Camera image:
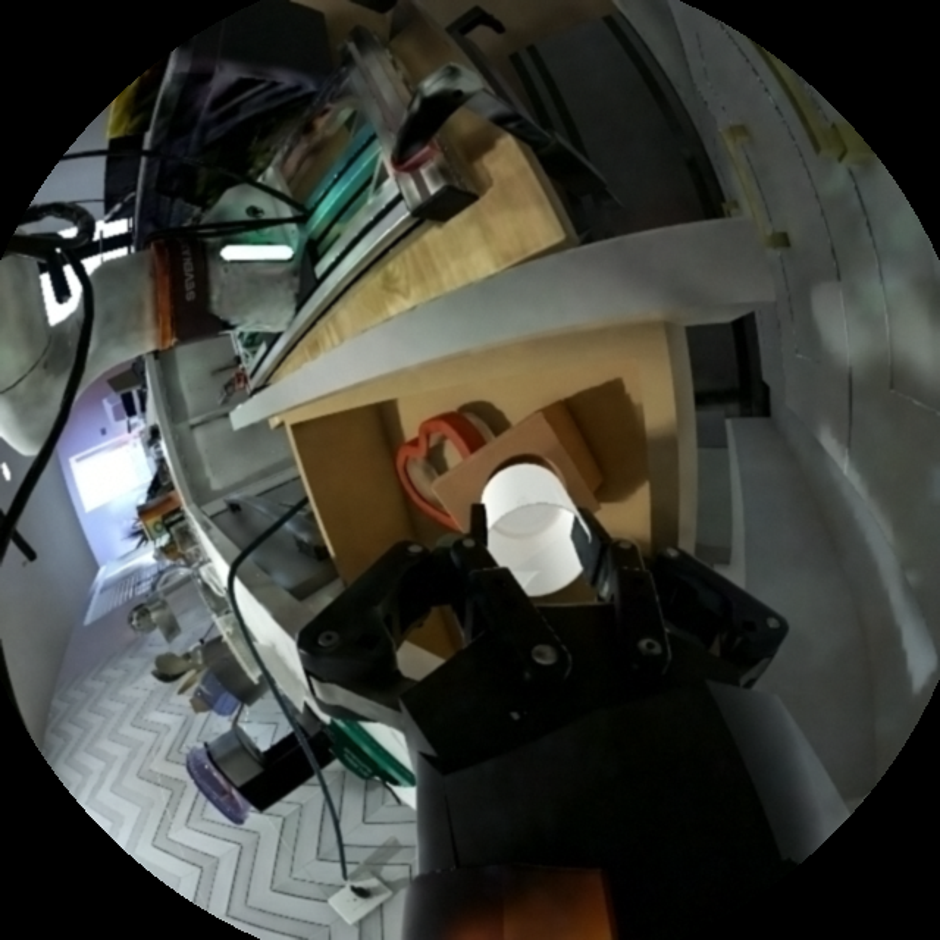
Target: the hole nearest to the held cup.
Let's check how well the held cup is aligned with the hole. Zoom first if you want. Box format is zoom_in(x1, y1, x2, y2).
zoom_in(450, 410, 620, 580)
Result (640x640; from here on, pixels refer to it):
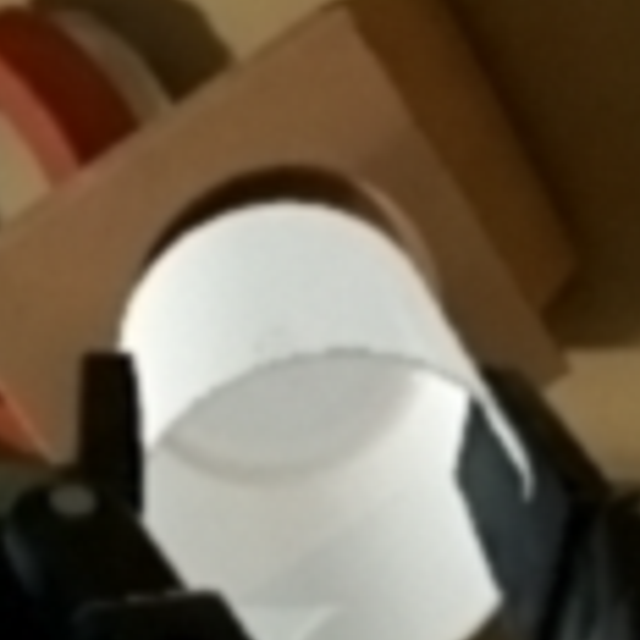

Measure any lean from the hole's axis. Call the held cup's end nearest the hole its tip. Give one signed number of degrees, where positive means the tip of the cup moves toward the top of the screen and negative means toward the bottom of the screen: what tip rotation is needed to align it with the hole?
-14

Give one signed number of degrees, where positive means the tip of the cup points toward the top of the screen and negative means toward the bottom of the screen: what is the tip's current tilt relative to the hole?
14

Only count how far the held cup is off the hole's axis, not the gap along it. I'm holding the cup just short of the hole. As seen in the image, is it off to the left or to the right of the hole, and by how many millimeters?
To the left, 3.5 mm

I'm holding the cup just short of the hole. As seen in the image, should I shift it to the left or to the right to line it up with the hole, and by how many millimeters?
To the right, 3.5 mm

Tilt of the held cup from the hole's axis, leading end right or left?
right

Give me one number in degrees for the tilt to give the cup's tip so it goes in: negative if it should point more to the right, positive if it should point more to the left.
+2°
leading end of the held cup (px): [276, 344]
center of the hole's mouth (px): [289, 324]
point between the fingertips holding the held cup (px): [295, 424]
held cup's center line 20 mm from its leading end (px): [295, 414]
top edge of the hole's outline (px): [293, 165]
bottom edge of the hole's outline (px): [284, 475]
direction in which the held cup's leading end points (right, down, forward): [0.02, -0.36, 0.93]
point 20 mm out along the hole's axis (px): [315, 354]
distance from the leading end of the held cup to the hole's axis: 3.7 mm
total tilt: 14°
